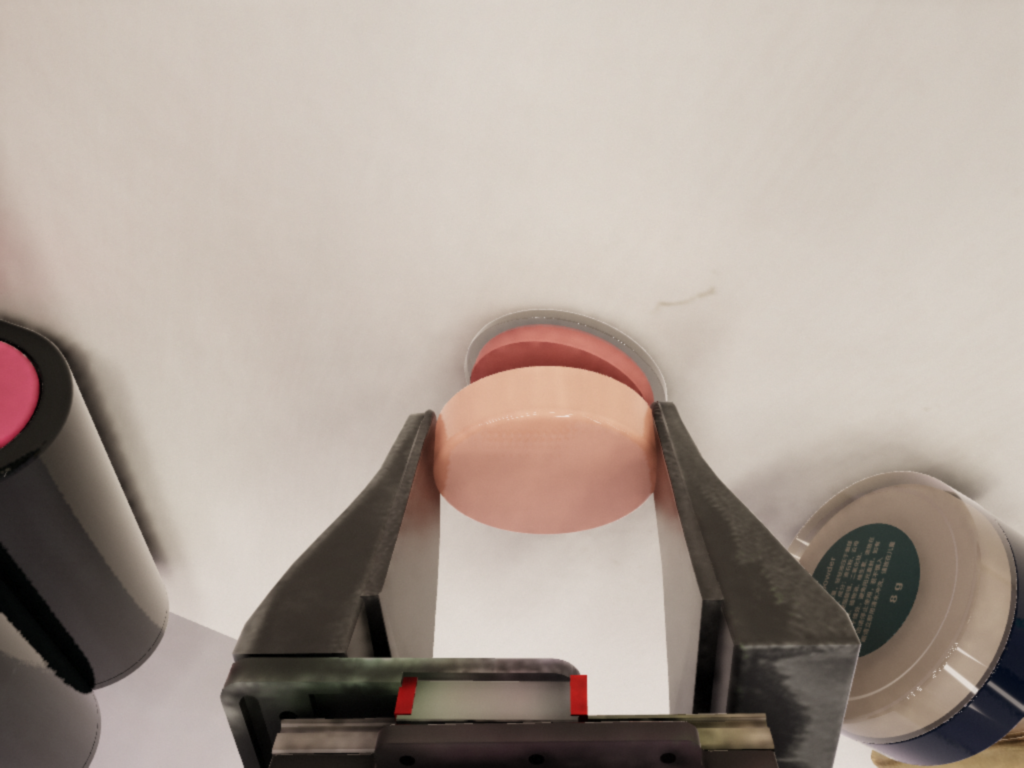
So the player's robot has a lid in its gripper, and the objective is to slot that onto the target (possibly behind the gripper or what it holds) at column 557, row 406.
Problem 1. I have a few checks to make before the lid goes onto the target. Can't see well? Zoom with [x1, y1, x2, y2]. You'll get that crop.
[350, 170, 730, 550]
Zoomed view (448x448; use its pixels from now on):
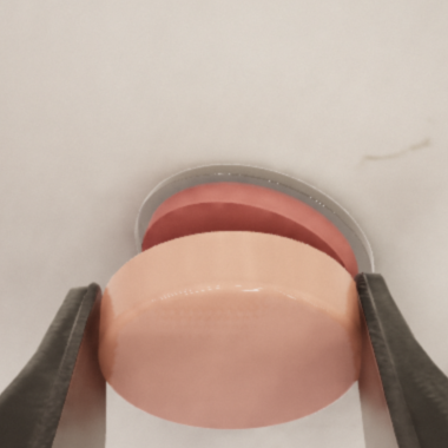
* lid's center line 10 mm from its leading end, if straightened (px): (218, 351)
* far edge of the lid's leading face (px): (210, 380)
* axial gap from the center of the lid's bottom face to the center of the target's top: 10 mm
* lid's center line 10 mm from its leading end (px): (231, 352)
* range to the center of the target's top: 21.6 cm
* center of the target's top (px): (244, 279)
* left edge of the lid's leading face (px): (101, 300)
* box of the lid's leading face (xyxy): [101, 230, 361, 381]
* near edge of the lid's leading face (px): (255, 231)
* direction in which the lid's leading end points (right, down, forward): [0.01, -0.78, 0.63]
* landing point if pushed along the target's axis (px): (241, 279)
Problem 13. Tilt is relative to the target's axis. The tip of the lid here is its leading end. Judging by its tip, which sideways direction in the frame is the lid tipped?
Left
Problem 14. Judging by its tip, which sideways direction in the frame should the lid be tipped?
Right
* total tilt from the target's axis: 15 degrees
